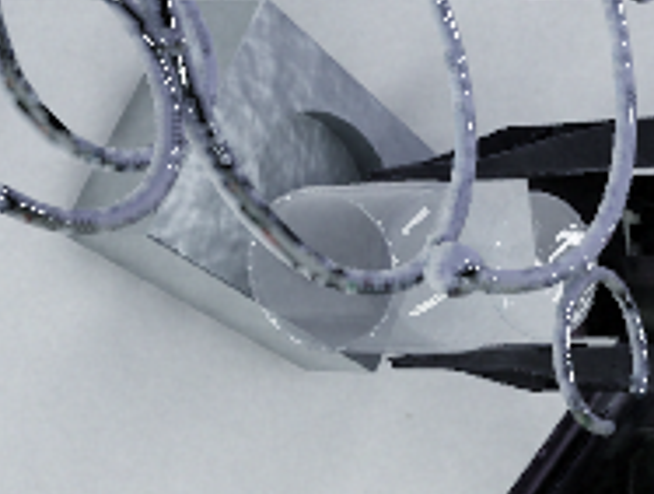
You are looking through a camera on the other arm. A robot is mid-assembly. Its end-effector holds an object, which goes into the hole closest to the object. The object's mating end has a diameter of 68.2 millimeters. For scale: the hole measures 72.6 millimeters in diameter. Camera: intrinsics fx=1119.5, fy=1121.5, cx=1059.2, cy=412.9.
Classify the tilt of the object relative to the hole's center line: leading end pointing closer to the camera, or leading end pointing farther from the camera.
farther
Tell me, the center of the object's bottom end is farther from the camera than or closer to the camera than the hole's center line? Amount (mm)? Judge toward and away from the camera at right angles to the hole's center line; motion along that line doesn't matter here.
closer, 7 mm
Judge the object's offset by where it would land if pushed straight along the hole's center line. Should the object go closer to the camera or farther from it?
Farther
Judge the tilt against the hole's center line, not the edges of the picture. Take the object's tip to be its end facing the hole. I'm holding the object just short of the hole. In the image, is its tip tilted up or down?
Down
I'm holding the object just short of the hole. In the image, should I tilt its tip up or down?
Up
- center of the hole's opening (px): (326, 199)
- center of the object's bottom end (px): (327, 270)
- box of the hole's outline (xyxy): [249, 110, 392, 286]
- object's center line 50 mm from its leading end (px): (420, 268)
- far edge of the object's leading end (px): (398, 269)
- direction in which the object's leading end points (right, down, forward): [-0.95, -0.02, 0.30]
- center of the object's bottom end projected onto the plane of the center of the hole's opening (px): (317, 269)
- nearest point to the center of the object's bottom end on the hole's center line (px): (336, 200)
